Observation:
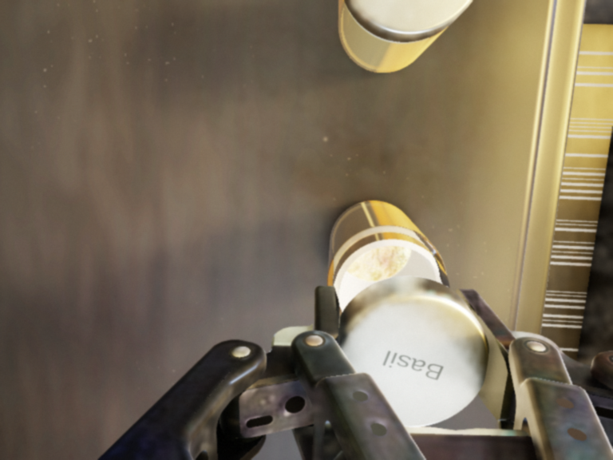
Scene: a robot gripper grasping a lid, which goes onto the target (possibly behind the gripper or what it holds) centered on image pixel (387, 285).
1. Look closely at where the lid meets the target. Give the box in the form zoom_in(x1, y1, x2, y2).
zoom_in(220, 140, 540, 460)
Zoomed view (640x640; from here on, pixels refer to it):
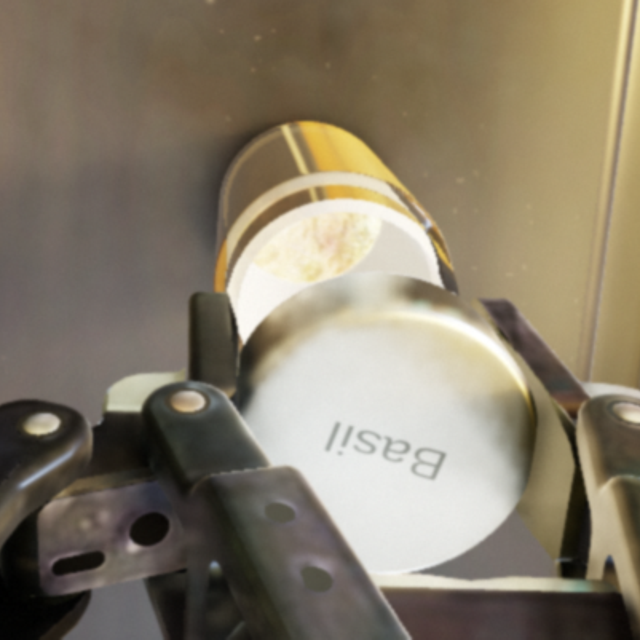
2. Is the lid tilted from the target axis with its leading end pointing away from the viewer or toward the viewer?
Toward
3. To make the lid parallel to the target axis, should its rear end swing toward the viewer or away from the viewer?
Toward
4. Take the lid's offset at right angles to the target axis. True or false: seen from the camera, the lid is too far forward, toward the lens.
False
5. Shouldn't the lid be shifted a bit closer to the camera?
Yes
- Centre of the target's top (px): (333, 291)
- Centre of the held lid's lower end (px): (367, 401)
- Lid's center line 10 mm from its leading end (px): (380, 436)
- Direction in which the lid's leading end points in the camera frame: [0.02, -0.29, 0.96]
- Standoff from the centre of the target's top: 26.2 mm
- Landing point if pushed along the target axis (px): (347, 341)
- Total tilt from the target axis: 6.7 degrees
